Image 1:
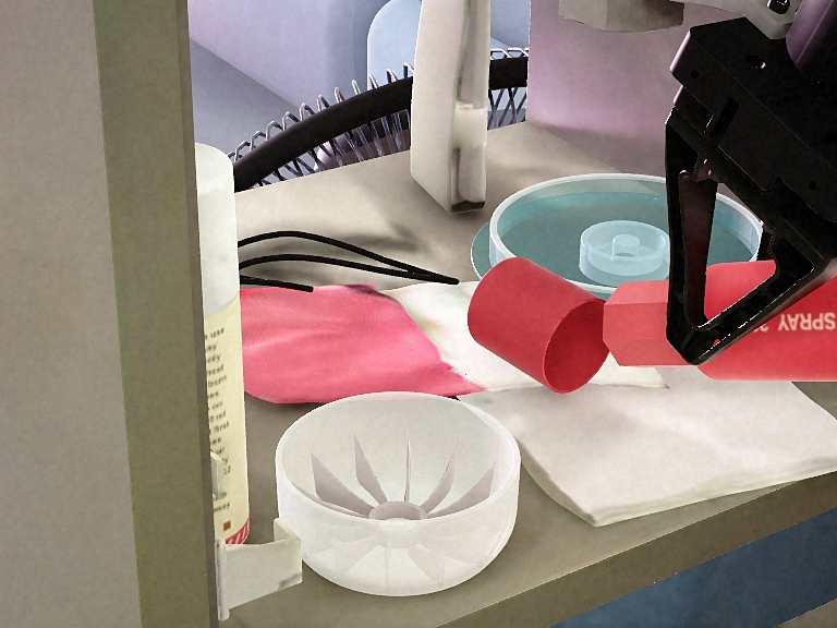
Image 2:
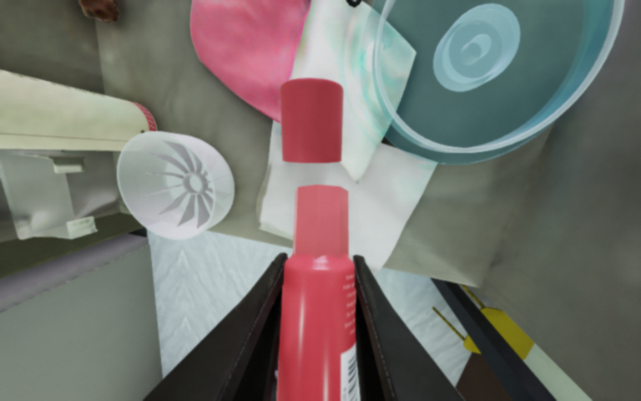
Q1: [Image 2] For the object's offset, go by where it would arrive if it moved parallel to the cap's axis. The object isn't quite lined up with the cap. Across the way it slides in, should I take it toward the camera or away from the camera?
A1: away

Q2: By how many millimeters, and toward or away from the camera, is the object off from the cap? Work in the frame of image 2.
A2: 13.4 mm toward the camera.

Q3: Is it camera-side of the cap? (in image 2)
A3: Yes.

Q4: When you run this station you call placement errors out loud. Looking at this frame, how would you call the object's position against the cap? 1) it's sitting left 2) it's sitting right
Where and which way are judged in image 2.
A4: 2

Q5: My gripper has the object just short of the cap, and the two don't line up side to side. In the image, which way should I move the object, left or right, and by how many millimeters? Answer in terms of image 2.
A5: Left, 5.1 mm

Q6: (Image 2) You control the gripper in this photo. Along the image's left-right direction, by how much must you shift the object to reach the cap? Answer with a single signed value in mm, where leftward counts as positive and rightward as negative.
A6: +5.1 mm

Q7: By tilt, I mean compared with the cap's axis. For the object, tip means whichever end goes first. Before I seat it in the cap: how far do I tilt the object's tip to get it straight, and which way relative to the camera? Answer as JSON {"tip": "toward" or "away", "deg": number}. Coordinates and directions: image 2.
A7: {"tip": "toward", "deg": 26}
